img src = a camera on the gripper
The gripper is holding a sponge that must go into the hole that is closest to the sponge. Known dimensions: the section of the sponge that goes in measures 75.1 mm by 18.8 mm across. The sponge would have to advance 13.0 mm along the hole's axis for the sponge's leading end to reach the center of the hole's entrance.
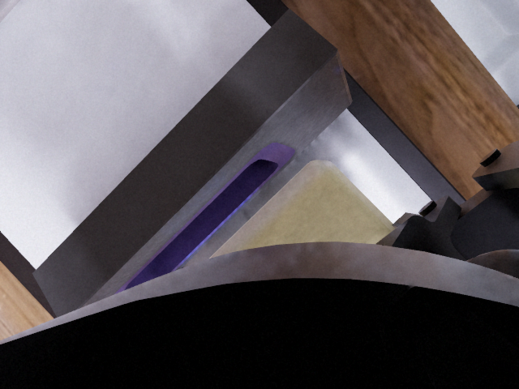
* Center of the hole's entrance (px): (203, 226)
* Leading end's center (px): (253, 219)
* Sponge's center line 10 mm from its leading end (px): (269, 238)
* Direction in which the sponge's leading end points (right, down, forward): [-0.65, -0.72, 0.25]
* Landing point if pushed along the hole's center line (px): (233, 196)
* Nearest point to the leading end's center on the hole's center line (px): (221, 250)
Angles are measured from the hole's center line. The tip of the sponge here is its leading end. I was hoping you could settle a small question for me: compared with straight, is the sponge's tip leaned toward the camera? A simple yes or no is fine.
Yes
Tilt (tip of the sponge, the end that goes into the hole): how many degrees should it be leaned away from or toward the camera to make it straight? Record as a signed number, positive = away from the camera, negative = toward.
5°
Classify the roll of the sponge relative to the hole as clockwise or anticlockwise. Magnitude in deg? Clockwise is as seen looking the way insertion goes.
0°
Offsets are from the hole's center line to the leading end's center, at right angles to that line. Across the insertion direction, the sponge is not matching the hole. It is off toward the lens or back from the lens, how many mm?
Toward the lens, 5.0 mm.
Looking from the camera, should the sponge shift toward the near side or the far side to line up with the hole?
Far side
